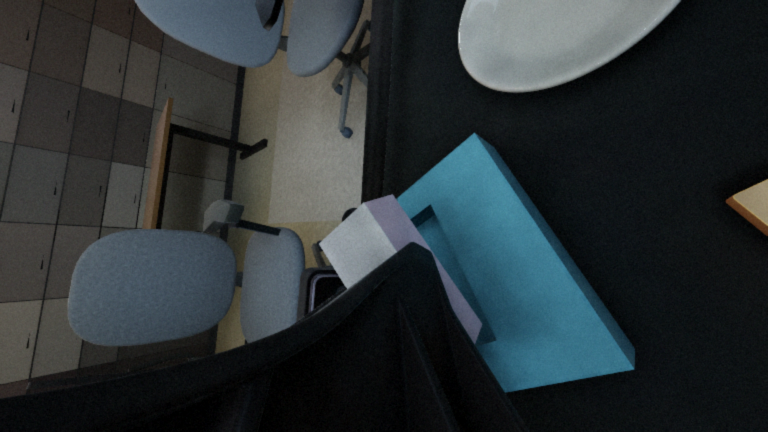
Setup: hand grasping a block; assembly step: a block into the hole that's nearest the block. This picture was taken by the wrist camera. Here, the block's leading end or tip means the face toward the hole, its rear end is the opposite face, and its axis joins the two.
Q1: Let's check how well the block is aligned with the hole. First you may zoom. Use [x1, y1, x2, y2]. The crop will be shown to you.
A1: [330, 110, 610, 390]
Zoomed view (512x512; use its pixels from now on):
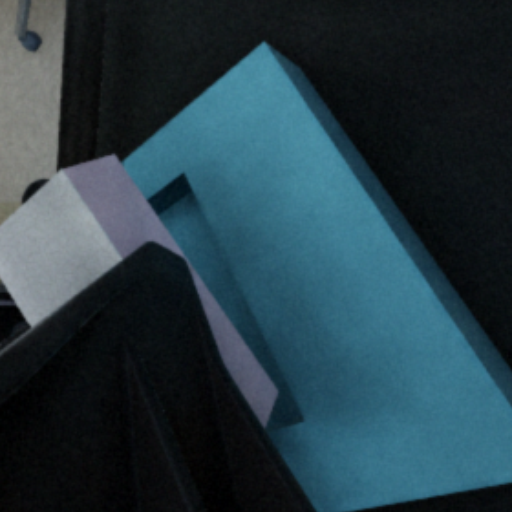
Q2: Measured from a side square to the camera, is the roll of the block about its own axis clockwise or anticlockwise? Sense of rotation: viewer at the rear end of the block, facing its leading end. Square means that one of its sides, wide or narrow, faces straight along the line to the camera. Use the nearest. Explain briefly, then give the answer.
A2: Across its leading end, its midline runs from [73, 189] to [221, 412]
Square to the camera, that would run from [62, 200] to [237, 404]
So it's rolled about 9° clockwise
Answer: Clockwise
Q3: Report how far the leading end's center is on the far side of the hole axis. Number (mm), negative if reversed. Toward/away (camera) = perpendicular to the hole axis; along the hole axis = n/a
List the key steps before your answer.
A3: Leading end at [144, 296], hole at [186, 308]
Gap along the axis ≈ 16.8 mm
Pushed straight in, it lands at [180, 293]
Its miss has a component of 4.2 px further from the camera
Scale that way ≈ 2.9 px/mm
Offset = 4.2 / 2.9 = 1.4 mm
Answer: 1.4
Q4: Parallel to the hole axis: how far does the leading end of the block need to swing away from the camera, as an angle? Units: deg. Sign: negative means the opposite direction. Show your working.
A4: Leading end at [144, 296]
10 mm back along its center line: [126, 312]
If it were straight, that would be at [119, 298]
The difference has a component of 3.8 px nearer to the camera
At about 3.02 px/mm, that's 3.8 / 3.02 = 1.3 mm
Its rear end leans asin(1.3 / 10) = 7° that way, so its leading end points further from the camera
Answer: -7
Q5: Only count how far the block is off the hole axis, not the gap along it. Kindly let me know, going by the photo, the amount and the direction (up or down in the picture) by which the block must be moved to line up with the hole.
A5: Down, 4.2 mm
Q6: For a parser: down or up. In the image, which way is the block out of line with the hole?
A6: up
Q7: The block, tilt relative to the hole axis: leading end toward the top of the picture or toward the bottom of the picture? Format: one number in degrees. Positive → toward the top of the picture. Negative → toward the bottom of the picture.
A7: 20
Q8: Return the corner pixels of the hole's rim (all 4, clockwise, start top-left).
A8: [105, 231], [183, 172], [305, 421], [189, 456]
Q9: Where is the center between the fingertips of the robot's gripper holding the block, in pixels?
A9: [108, 287]
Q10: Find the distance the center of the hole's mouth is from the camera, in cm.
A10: 14.3 cm
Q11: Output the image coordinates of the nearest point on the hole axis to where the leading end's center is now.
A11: [150, 312]
